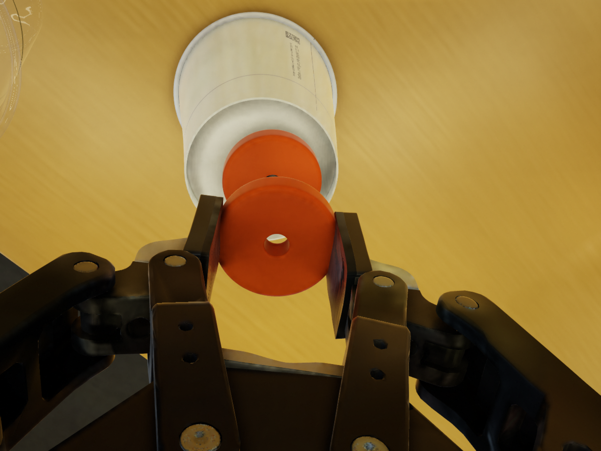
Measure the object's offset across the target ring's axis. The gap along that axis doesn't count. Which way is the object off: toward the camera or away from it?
Toward the camera, 2.0 mm.
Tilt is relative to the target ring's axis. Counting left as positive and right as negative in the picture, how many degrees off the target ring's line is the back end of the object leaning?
3°
